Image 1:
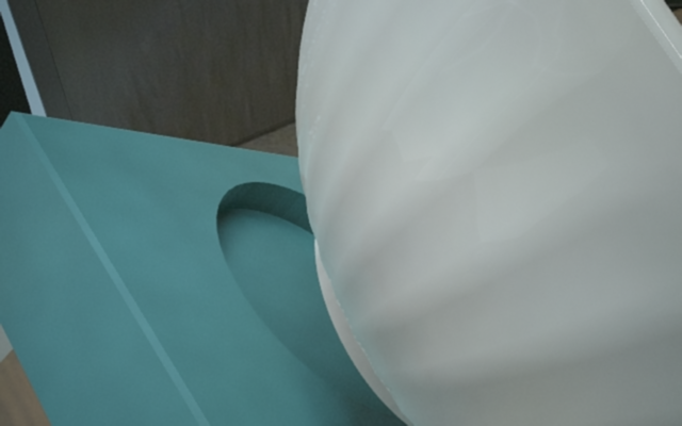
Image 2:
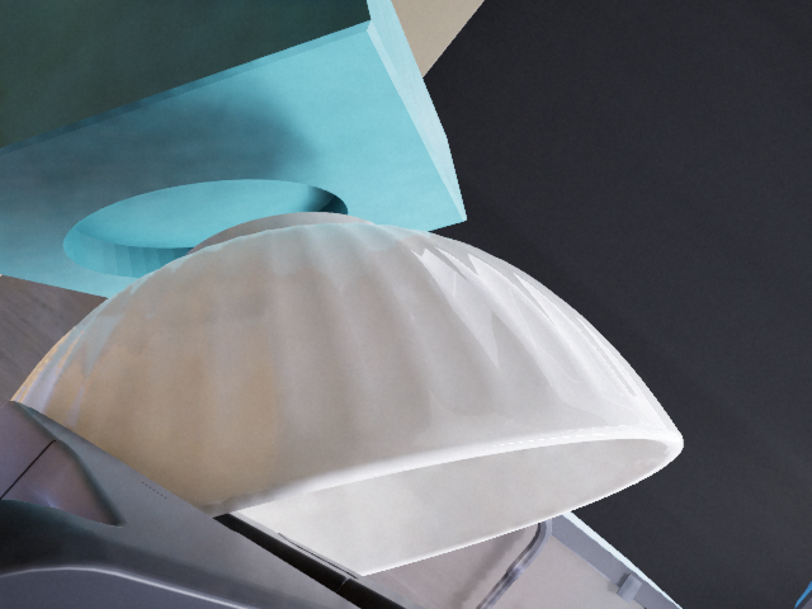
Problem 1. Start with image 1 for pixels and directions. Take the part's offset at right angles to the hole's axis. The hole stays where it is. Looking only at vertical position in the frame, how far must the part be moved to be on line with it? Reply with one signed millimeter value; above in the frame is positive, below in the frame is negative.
+14 mm

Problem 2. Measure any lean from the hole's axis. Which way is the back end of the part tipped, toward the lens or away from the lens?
Toward the lens

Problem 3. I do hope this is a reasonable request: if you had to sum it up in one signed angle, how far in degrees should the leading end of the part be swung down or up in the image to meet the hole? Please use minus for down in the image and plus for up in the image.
-12.2°

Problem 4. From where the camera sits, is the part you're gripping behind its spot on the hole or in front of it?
In front
